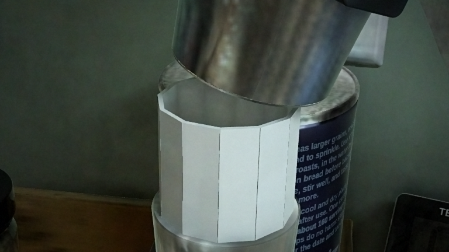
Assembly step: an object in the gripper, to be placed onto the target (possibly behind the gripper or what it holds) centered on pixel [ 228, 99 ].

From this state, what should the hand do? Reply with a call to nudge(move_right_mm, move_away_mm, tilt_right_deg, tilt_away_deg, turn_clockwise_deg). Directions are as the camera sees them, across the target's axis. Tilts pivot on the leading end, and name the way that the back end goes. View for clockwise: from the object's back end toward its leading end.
nudge(-6.3, -0.7, -14, 3, 0)
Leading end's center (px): (251, 66)
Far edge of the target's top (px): (230, 73)
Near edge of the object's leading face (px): (250, 102)
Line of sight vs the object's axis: 68°
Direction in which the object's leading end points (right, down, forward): [-0.26, 0.85, 0.45]
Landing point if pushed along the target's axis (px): (249, 99)
